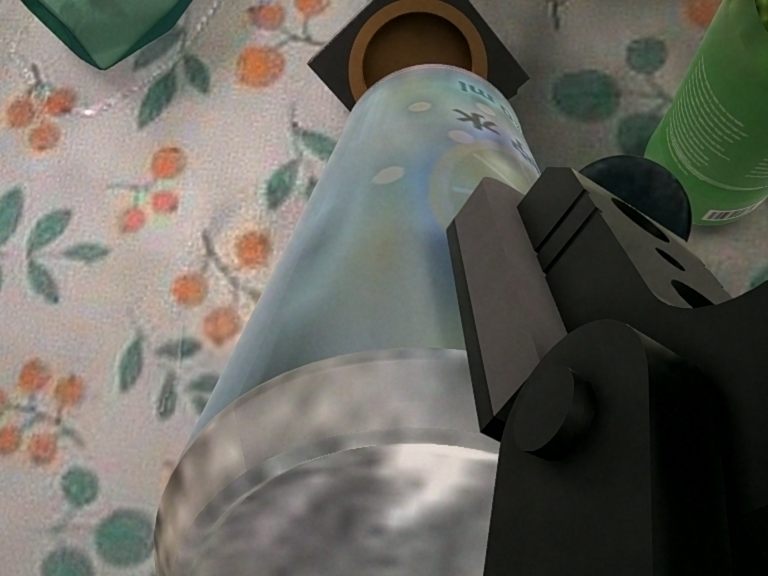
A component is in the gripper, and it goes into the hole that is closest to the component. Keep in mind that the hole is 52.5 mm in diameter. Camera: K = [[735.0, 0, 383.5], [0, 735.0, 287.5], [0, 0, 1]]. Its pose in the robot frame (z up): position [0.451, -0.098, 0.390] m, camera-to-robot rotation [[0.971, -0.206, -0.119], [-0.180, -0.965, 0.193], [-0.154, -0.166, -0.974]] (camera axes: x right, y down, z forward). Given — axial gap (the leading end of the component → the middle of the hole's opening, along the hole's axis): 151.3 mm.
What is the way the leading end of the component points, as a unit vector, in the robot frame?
[0.05, 0.60, -0.80]

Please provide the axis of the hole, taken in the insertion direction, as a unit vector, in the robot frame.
[0.00, 0.58, -0.81]

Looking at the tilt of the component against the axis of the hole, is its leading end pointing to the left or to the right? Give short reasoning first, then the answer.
Leading end at [431, 158]
50 mm back along its center line: [429, 227]
If it were straight, that would be at [440, 220]
The difference has a component of 10.2 px to the left
At about 4.65 px/mm, that's 10.2 / 4.65 = 2.2 mm
Its tail end leans asin(2.2 / 50) = 3° that way, so its leading end points to the right
Answer: Right

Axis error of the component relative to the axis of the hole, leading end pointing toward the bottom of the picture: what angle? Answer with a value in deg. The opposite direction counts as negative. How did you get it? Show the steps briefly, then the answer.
Leading end at [431, 158]
50 mm back along its center line: [429, 227]
If it were straight, that would be at [440, 220]
The difference has a component of 7.1 px toward the bottom of the picture
At about 4.37 px/mm, that's 7.1 / 4.37 = 1.6 mm
Its tail end leans asin(1.6 / 50) = 2° that way, so its leading end points toward the top of the picture
Answer: -2
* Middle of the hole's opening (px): [417, 71]
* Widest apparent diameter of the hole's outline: 117 px
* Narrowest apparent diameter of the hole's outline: 113 px
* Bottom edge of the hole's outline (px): [416, 128]
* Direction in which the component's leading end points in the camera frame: [0.06, -0.46, 0.89]
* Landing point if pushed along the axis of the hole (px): [418, 70]
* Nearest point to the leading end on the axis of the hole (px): [429, 160]
